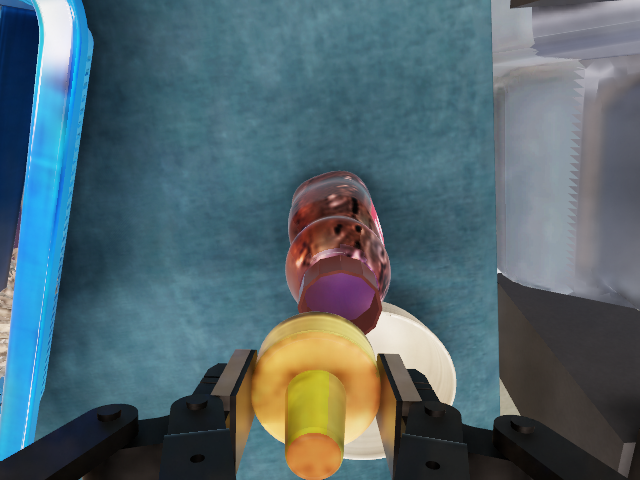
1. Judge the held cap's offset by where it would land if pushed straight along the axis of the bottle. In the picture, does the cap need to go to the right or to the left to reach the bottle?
It needs to go to the right.
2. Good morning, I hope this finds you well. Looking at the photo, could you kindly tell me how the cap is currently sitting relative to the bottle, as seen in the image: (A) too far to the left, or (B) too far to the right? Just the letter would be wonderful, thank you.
A
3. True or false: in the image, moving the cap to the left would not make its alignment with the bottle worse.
False
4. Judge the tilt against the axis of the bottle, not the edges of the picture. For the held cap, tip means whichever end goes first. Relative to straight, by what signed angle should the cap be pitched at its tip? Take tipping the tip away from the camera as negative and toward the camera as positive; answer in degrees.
+9°
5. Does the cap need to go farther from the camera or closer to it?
Closer to the camera, by 2.5 mm.
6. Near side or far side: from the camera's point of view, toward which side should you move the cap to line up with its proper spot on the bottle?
Near side
